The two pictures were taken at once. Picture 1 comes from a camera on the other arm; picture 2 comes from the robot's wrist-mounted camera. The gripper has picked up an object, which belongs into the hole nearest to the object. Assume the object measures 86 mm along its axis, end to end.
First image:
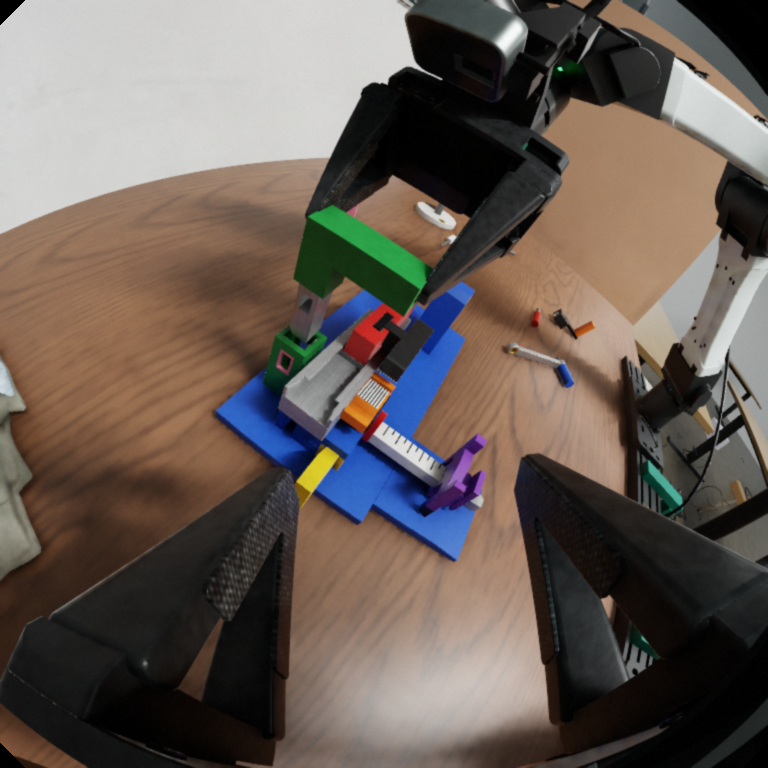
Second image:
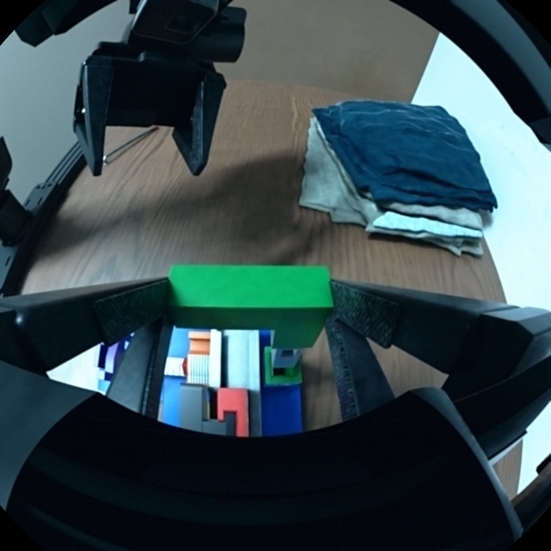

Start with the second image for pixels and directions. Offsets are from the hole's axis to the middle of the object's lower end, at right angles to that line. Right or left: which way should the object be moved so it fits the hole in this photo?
right

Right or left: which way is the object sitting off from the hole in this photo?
left

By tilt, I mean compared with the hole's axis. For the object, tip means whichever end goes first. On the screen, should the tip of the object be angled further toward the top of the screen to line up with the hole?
Yes

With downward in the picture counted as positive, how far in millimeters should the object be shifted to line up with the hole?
+2.6 mm

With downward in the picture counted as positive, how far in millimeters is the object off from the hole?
-2.6 mm
